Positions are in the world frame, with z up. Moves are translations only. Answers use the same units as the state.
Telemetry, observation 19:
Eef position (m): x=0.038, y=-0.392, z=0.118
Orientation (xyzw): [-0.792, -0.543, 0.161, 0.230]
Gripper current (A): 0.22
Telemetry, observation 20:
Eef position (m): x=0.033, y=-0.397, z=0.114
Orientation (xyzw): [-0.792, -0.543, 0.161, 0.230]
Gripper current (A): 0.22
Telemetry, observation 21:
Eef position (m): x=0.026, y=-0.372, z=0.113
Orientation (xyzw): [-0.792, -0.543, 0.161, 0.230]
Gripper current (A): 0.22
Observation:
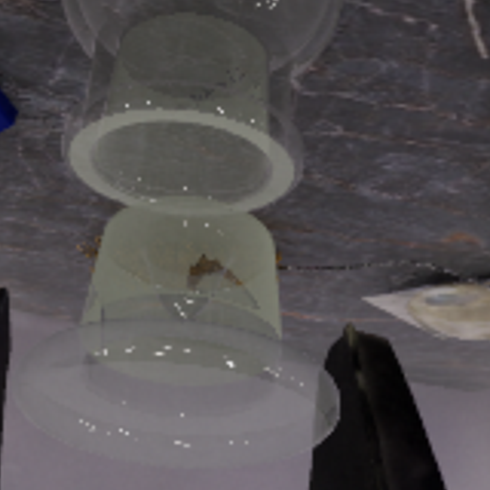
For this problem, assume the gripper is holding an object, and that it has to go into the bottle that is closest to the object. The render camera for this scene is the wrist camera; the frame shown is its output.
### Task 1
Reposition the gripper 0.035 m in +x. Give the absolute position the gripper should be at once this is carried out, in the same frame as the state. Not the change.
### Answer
x=0.061, y=-0.372, z=0.113

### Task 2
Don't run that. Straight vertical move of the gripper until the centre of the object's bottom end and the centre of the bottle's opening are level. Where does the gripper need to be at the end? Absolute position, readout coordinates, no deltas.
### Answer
x=0.026, y=-0.372, z=0.100
